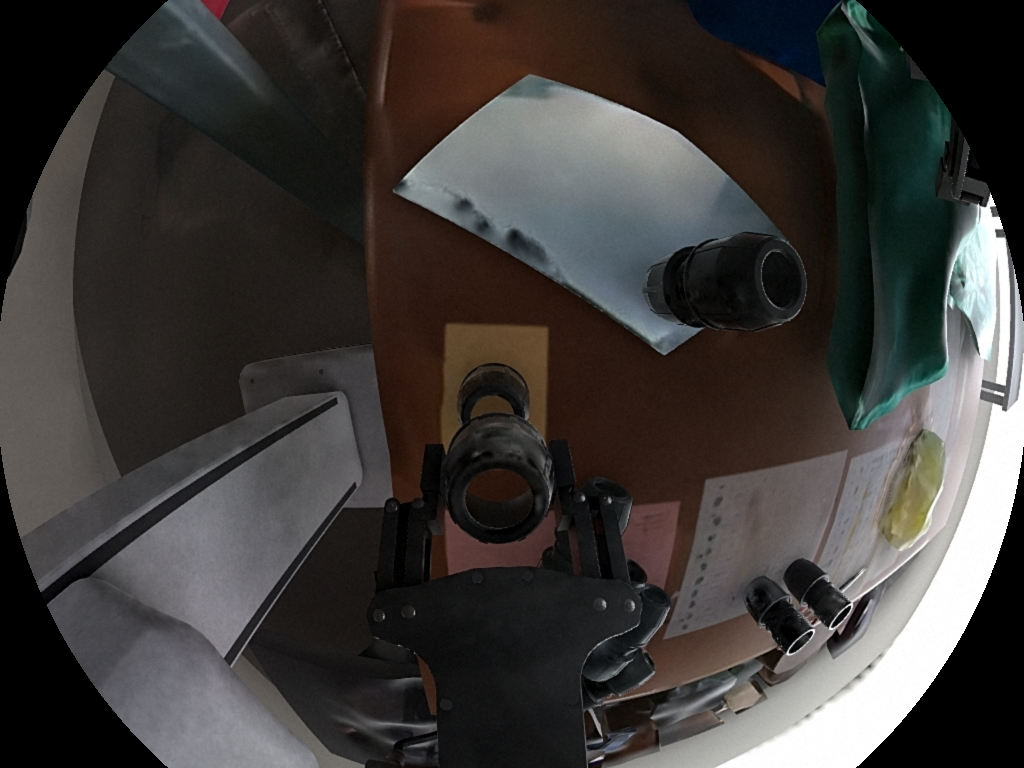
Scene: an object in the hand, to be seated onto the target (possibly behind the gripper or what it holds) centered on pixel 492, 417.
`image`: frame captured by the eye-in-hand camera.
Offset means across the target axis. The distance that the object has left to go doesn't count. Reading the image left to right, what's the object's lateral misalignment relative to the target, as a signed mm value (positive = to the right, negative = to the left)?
+3.1 mm

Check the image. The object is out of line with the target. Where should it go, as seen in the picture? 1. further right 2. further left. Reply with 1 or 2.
2

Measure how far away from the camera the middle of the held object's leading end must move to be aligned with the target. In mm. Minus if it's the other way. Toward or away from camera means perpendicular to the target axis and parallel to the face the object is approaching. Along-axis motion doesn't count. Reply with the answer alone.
-11.9

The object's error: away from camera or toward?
Away from the camera.

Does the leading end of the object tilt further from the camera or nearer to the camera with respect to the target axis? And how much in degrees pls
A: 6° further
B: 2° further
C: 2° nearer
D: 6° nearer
A

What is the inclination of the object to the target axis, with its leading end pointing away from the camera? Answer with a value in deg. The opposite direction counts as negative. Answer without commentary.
6
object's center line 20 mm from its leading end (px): [498, 476]
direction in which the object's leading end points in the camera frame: [-0.04, -0.08, 1.00]
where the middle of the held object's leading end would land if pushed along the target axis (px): [498, 438]
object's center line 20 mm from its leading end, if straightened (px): [497, 481]
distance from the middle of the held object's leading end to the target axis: 12.3 mm
